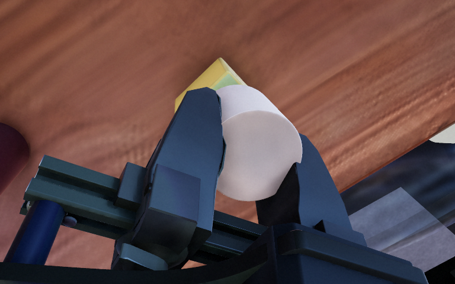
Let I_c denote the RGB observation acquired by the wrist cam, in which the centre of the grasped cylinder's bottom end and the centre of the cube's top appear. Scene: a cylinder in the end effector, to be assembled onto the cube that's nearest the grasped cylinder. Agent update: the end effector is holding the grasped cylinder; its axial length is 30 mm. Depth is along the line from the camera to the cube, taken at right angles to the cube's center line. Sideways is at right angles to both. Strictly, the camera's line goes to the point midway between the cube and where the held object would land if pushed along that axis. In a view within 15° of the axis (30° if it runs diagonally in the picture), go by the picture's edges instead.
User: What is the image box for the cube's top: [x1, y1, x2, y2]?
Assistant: [172, 68, 279, 170]
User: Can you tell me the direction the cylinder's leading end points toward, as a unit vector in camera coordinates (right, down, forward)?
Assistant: [-0.16, -0.37, 0.91]
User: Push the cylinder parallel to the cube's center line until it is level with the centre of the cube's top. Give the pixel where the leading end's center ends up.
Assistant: [231, 114]
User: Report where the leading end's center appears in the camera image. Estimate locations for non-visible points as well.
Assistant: [235, 123]
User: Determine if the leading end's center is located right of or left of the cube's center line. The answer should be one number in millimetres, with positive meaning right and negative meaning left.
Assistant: 2.9
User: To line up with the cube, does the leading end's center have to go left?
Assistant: Yes
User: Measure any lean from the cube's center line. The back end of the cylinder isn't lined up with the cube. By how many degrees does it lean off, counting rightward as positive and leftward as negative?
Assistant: +2°
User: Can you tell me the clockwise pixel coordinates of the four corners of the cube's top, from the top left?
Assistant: [172, 122], [228, 68], [279, 123], [225, 170]
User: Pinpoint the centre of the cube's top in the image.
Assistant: [226, 122]
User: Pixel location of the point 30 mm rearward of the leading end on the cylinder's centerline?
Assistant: [254, 158]
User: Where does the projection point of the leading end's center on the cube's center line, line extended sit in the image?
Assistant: [230, 132]
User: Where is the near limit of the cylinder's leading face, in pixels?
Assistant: [221, 87]
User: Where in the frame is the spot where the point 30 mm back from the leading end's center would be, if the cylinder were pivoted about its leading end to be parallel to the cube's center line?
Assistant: [250, 158]
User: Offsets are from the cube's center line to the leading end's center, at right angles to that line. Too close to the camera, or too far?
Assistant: Too close.
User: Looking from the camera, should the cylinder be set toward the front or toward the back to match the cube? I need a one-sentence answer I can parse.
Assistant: It should be set toward the back.
